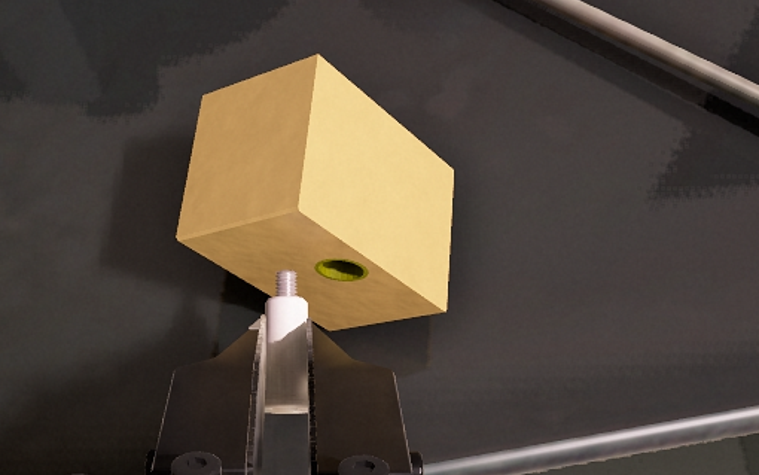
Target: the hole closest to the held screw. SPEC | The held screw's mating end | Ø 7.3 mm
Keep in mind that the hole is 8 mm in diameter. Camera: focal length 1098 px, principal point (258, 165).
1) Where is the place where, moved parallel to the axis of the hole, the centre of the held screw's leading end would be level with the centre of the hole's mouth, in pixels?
(288, 250)
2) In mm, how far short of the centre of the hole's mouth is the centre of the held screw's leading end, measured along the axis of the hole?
4.0 mm
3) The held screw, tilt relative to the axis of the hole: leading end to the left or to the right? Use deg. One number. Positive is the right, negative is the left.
-7
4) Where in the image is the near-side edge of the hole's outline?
(343, 260)
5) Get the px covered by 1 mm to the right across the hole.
5.7
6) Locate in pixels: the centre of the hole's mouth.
(341, 270)
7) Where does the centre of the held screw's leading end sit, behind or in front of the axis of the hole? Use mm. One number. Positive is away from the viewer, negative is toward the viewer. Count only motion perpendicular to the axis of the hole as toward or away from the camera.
-5.7
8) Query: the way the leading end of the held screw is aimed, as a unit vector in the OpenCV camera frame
[0.01, -0.95, 0.32]
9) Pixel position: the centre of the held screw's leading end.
(286, 270)
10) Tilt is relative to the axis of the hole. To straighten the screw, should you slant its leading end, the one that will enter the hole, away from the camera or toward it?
away
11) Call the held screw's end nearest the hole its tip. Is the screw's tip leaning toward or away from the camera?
It's leaning toward the camera.
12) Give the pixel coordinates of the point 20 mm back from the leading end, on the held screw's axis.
(286, 388)
